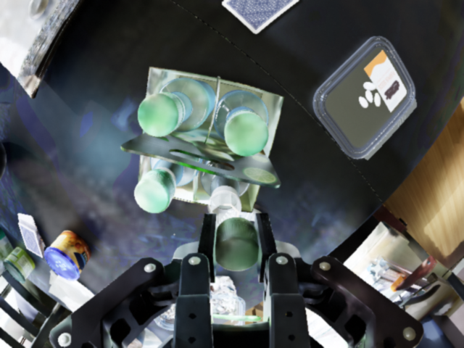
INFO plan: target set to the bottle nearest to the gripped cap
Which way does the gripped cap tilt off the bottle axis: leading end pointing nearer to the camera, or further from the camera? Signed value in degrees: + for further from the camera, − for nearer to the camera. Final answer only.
4.0
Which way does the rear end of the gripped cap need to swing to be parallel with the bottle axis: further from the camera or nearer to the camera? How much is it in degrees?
4.0° further
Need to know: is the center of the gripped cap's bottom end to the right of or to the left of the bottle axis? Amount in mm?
7.7 mm right
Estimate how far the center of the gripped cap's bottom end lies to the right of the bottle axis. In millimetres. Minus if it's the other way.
7.7
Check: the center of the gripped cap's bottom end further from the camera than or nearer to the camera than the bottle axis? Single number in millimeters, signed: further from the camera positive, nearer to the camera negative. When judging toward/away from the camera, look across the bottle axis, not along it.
2.4
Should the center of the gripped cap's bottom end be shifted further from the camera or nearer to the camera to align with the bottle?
Nearer
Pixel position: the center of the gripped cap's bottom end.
[236, 234]
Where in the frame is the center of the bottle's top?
[224, 216]
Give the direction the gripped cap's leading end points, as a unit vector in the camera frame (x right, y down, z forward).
[0.00, -0.32, 0.95]
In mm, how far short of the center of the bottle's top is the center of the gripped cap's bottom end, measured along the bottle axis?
17.0 mm
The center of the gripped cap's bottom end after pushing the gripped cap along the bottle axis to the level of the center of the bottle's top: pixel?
[235, 219]
